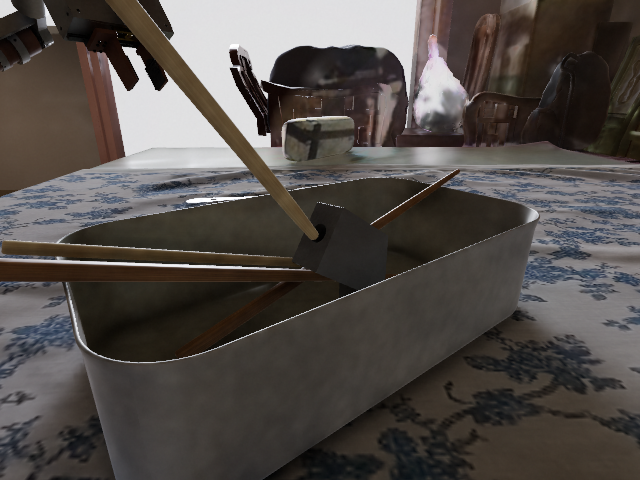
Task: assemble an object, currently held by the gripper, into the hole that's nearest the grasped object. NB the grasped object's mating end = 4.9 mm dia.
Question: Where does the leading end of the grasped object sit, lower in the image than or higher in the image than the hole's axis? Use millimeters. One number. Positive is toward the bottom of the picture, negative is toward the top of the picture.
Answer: +1.8

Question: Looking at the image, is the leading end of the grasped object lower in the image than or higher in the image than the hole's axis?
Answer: Lower

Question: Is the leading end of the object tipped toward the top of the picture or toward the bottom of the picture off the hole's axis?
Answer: Down

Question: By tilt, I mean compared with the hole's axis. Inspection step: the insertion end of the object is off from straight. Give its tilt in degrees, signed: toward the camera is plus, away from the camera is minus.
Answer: -3°

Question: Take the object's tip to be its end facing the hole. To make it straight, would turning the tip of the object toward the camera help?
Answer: Yes

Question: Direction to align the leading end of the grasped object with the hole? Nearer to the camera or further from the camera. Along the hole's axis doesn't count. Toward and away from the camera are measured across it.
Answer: Further

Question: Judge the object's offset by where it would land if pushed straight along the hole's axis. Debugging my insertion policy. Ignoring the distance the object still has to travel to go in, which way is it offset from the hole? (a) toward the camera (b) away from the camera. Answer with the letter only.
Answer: a

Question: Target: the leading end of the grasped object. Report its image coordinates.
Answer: (314, 236)

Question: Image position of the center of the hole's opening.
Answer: (318, 233)

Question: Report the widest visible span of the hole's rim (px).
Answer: 20 px

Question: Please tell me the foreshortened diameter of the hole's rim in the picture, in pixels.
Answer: 13 px

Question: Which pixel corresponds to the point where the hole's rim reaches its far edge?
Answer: (312, 230)

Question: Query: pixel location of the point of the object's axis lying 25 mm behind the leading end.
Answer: (279, 193)

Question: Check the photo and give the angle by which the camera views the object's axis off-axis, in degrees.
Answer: 48°

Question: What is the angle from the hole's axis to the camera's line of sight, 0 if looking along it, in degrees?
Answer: 48°

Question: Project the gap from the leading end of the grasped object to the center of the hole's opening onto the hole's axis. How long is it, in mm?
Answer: 4.9 mm

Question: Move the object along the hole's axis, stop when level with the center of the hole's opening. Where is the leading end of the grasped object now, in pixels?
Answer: (323, 241)

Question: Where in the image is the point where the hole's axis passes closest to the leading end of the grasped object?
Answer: (309, 228)

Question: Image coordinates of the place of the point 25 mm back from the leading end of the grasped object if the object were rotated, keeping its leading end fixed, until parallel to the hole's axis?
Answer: (264, 211)
